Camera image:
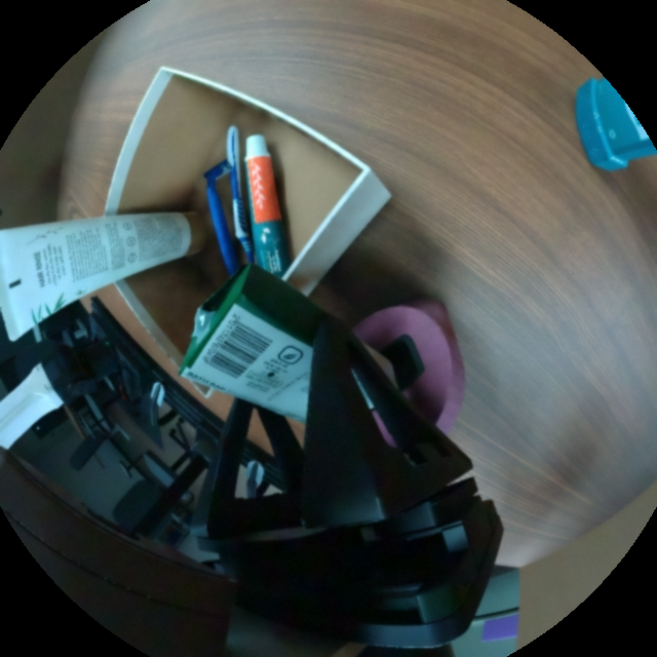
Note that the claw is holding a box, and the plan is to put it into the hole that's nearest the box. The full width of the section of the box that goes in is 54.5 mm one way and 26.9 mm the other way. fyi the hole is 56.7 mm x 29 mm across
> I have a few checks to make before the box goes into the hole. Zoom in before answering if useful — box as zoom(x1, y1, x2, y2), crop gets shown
zoom(140, 170, 510, 540)
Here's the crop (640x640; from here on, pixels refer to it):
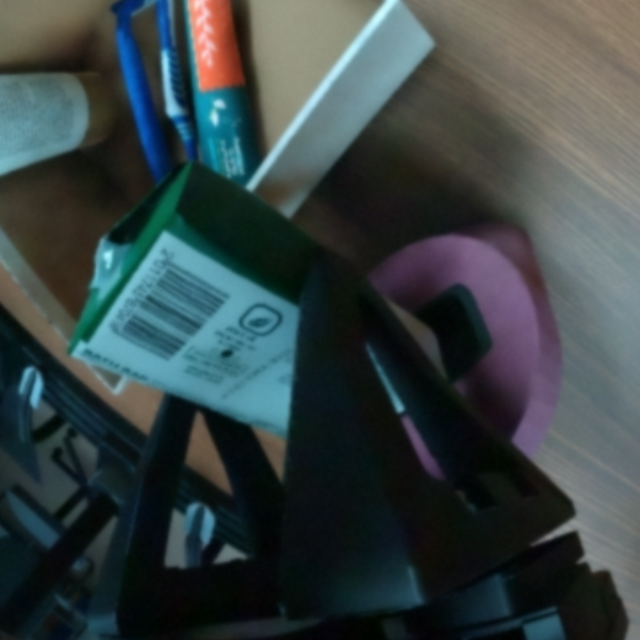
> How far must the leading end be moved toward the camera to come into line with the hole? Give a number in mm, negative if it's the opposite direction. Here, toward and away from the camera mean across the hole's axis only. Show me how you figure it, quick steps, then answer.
Leading end at (372, 393), hole at (401, 366)
Gap along the axis ≈ 6.5 mm
Pushed straight in, it lands at (386, 398)
Its miss has a component of 1.9 px away from the camera
Scale that way ≈ 2.11 px/mm
Offset = 1.9 / 2.11 = 0.9 mm
Answer: 0.9
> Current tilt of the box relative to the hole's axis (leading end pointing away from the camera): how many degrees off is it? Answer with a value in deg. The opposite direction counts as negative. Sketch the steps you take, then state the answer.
If it were straight, the box would be seen about 48° from end-on
It's seen about 46° from end-on
Its rear end leans 48 - 46 = 2° toward the camera, so its leading end points away from the camera
Answer: 2
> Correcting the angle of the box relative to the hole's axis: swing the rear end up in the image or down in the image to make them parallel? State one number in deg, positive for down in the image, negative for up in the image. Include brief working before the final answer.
Leading end at (372, 393)
50 mm back along its center line: (244, 328)
If it were straight, that would be at (237, 340)
The difference has a component of 13.9 px up in the image
At about 3.87 px/mm, that's 13.9 / 3.87 = 3.6 mm
Its rear end leans asin(3.6 / 50) = 4° that way, so its leading end points down in the image
Answer: 4
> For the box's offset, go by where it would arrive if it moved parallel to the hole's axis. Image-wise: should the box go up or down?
Up
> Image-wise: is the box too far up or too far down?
Too far down
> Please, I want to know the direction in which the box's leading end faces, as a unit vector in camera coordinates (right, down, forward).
[0.71, 0.48, 0.51]
